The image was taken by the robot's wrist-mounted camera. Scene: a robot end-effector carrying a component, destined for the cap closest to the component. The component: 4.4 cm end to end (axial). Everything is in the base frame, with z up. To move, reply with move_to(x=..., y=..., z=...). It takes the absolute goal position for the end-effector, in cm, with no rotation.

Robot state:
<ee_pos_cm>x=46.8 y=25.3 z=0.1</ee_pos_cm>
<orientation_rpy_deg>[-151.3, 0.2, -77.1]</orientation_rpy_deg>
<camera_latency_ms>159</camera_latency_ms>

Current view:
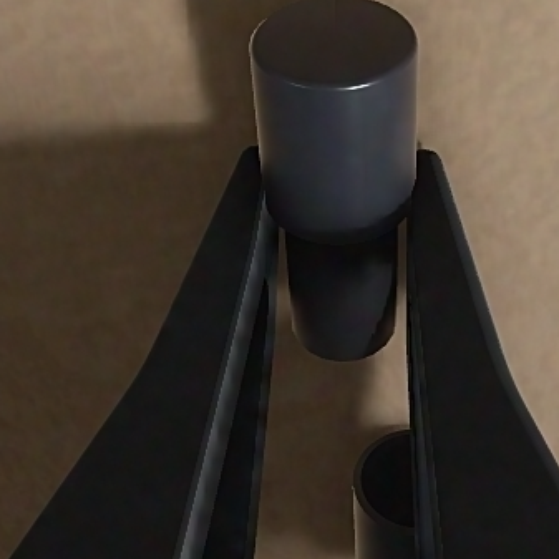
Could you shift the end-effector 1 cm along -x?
move_to(x=45.8, y=25.3, z=0.1)
